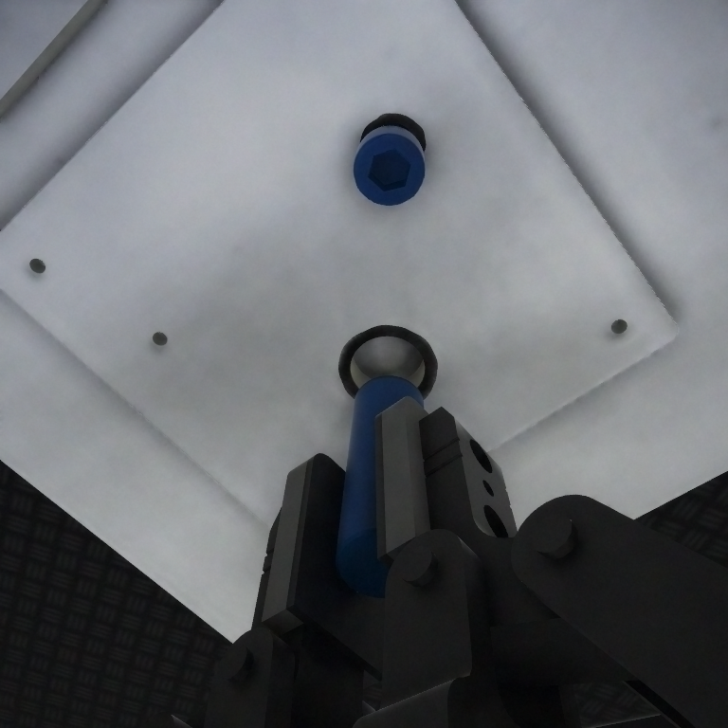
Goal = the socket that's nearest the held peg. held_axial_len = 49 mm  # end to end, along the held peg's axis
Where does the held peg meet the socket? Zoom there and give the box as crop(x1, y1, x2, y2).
crop(300, 300, 470, 470)
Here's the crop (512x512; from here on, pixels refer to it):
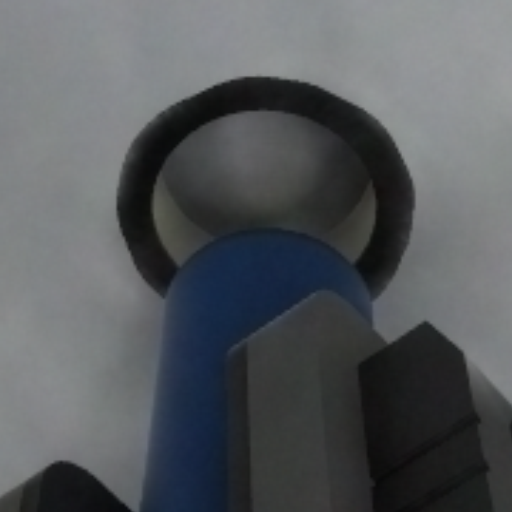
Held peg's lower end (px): x=268, y=315

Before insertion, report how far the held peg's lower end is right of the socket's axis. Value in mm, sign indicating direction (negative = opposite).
1

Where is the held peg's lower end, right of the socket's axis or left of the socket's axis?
Right
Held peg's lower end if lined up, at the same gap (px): x=262, y=257
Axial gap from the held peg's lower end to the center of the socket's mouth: 7 mm
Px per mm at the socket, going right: 13.1

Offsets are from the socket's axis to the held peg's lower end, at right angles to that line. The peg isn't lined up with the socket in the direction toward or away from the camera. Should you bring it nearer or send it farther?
Nearer
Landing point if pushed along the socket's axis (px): x=269, y=267
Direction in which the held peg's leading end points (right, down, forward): [0.05, -0.48, 0.87]

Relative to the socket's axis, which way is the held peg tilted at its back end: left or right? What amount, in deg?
0 degrees
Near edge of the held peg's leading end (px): x=271, y=224
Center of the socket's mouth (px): x=263, y=210
